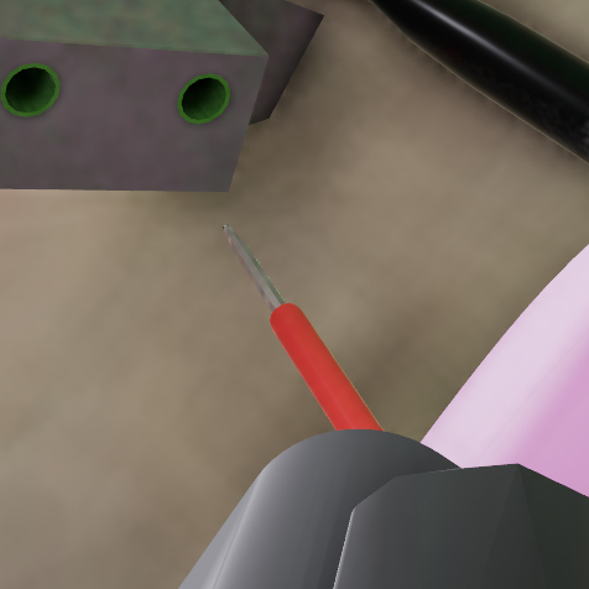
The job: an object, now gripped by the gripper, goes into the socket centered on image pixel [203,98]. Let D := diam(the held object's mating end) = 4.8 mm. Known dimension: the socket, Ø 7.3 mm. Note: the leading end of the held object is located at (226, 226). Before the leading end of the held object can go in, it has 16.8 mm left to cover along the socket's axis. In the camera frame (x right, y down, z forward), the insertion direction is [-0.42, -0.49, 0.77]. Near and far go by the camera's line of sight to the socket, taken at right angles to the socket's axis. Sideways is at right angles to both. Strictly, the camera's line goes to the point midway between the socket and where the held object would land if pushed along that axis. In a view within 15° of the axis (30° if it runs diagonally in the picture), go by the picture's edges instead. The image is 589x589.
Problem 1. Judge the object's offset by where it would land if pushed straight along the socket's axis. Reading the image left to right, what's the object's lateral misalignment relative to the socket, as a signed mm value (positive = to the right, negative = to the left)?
-8.9 mm

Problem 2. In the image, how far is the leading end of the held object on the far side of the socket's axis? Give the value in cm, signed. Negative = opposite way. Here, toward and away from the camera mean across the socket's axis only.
+0.83

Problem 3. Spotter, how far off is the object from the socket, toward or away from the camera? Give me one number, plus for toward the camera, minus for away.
-8.3 mm

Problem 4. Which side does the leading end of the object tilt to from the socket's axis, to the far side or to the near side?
far side

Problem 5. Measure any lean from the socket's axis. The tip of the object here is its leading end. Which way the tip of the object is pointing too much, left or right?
It points too much to the right.

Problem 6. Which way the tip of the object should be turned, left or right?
It should be turned to the left.

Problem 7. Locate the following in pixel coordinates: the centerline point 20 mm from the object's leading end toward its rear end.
(279, 307)

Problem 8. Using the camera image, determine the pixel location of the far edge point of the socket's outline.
(215, 114)

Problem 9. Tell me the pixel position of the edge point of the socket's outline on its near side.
(192, 83)

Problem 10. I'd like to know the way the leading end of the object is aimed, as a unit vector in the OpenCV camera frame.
[-0.38, -0.49, 0.78]

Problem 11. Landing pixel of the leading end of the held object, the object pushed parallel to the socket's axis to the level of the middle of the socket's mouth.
(183, 167)

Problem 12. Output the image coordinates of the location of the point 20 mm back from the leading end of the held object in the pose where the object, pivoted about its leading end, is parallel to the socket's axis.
(284, 307)
